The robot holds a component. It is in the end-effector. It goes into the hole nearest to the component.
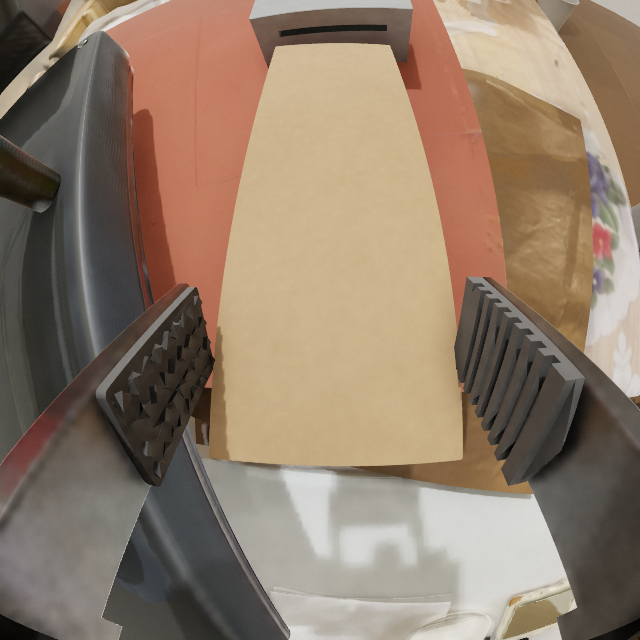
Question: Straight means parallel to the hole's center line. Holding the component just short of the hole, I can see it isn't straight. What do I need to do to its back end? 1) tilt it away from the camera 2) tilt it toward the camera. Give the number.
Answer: 1
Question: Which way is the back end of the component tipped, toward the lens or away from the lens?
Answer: Toward the lens
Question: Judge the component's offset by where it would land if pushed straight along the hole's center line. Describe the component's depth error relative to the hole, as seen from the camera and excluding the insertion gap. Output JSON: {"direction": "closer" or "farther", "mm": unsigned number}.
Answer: {"direction": "closer", "mm": 3}
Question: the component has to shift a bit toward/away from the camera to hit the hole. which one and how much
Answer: away, 3 mm
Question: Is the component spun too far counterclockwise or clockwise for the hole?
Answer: Clockwise
